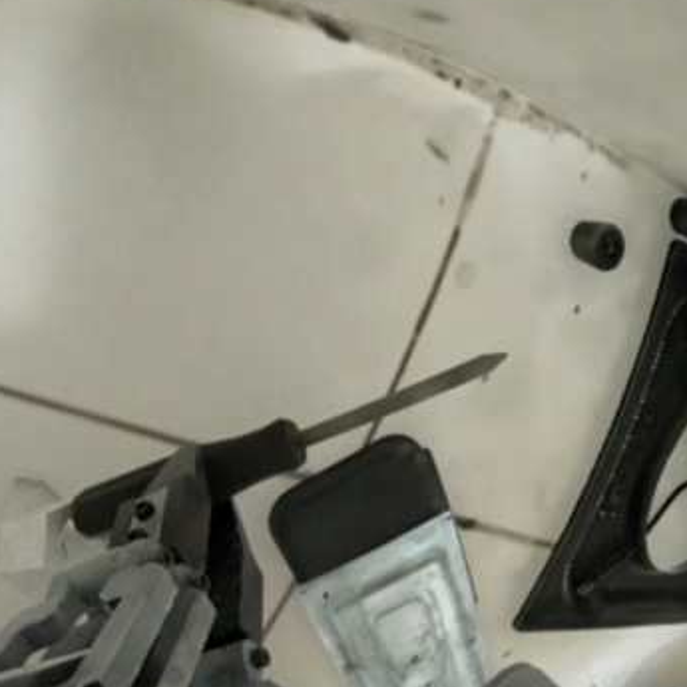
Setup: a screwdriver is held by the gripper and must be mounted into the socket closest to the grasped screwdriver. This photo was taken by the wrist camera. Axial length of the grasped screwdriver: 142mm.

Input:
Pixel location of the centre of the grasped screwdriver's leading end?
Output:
(84, 517)
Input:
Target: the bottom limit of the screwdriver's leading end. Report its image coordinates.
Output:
(90, 540)
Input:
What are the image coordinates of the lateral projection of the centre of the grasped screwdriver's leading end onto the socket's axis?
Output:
(86, 545)
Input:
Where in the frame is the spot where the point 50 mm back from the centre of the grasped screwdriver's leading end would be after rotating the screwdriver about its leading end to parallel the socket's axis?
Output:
(195, 490)
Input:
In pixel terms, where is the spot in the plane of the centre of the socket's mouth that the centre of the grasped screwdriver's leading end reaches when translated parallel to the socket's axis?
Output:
(79, 518)
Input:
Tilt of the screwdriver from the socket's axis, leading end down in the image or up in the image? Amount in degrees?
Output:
down, 4°
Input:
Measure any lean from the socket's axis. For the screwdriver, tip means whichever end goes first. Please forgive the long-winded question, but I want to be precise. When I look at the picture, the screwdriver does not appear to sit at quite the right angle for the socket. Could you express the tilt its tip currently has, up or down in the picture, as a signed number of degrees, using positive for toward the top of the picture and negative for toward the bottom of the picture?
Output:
-4°
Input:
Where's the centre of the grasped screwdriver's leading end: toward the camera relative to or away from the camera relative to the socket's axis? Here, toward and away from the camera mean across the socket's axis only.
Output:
away
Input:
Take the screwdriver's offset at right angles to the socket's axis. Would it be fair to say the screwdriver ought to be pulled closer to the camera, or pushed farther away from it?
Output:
pulled
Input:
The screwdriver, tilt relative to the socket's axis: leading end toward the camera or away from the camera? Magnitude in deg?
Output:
toward, 9°
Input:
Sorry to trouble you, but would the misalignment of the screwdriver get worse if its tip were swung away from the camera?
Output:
No
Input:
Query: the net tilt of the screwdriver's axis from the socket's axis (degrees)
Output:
10°
